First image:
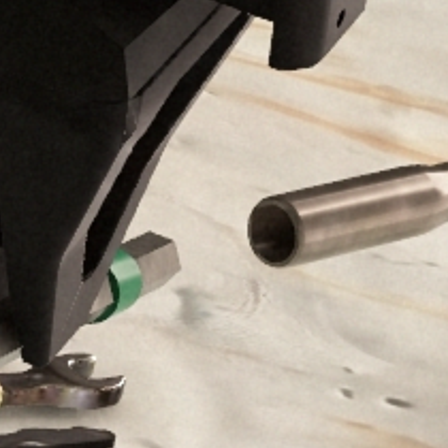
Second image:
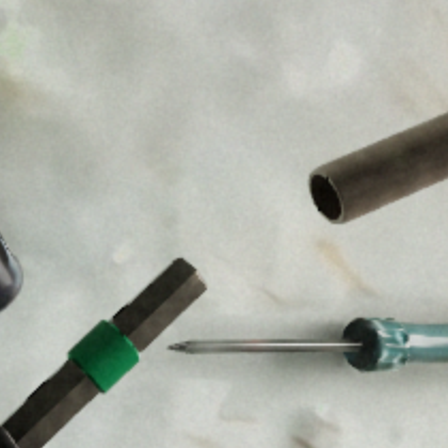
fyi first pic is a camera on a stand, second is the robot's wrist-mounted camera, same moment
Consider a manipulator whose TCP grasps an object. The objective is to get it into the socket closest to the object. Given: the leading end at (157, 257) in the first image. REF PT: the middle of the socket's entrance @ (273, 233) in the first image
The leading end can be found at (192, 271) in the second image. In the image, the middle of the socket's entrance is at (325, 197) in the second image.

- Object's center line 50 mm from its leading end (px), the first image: (30, 318)
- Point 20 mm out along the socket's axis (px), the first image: (193, 253)
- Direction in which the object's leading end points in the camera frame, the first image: [0.37, -0.19, 0.91]
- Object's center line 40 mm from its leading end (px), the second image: (38, 417)
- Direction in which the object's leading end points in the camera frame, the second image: [0.74, -0.66, 0.15]
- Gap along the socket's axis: 32 mm
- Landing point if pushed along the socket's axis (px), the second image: (334, 210)
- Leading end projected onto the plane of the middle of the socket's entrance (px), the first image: (285, 227)
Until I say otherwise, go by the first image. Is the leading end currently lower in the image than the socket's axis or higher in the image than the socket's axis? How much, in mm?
Higher, 1 mm
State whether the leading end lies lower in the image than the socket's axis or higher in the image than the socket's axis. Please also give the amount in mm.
Higher, 1 mm
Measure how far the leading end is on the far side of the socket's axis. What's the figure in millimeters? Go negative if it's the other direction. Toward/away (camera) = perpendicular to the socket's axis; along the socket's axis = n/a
-3
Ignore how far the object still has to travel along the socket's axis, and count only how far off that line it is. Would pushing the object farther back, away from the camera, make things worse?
No
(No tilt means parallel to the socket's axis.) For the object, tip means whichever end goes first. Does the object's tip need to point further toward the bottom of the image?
Yes
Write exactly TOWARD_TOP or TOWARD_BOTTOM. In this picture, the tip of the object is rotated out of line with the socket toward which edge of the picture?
TOWARD_TOP
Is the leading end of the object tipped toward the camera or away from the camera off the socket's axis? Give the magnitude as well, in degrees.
Away, 19 degrees
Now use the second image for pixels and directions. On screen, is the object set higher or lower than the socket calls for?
lower
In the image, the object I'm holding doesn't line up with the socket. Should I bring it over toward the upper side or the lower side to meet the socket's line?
upper
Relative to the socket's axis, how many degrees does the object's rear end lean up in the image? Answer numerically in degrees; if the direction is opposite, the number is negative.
-19
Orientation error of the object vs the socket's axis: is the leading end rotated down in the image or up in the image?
Up
